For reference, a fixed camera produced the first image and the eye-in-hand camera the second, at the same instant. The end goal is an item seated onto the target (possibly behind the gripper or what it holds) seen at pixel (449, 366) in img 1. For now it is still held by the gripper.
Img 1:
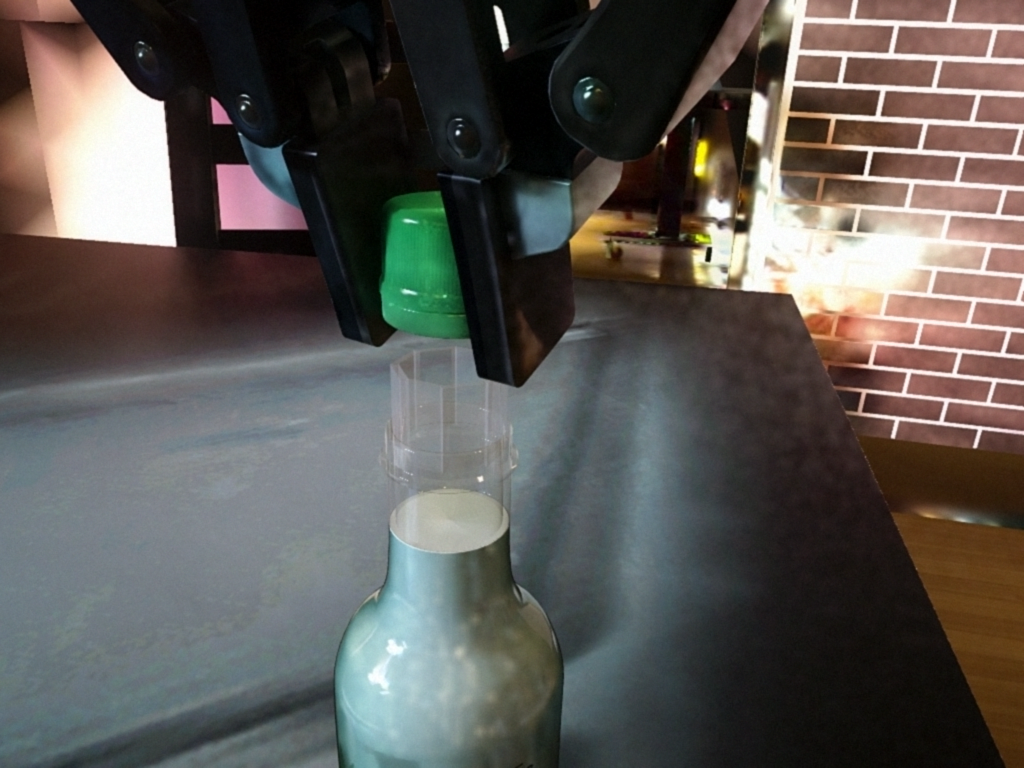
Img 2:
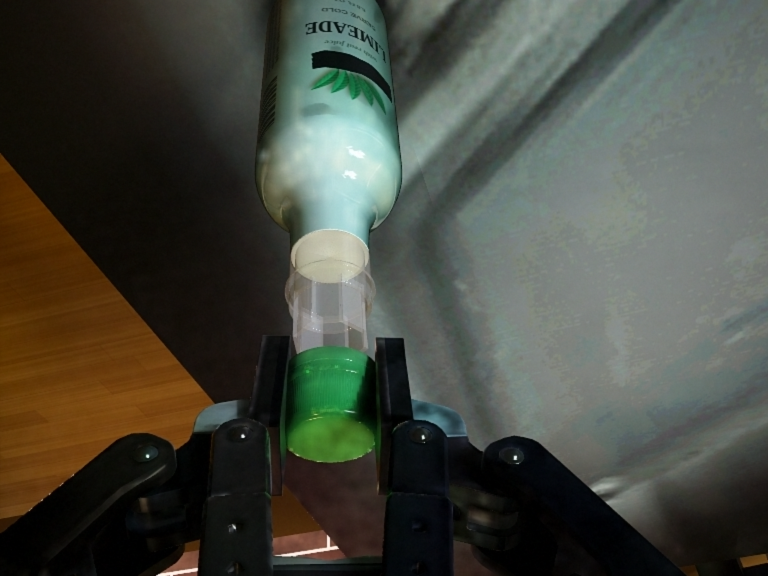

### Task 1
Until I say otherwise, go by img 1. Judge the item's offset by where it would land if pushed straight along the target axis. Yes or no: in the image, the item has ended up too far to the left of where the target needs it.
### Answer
No
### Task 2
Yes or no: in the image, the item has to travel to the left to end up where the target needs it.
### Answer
Yes
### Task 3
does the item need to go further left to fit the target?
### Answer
yes
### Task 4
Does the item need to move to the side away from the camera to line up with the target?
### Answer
No
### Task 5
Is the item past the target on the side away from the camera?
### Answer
Yes
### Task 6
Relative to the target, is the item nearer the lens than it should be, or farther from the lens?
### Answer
Farther
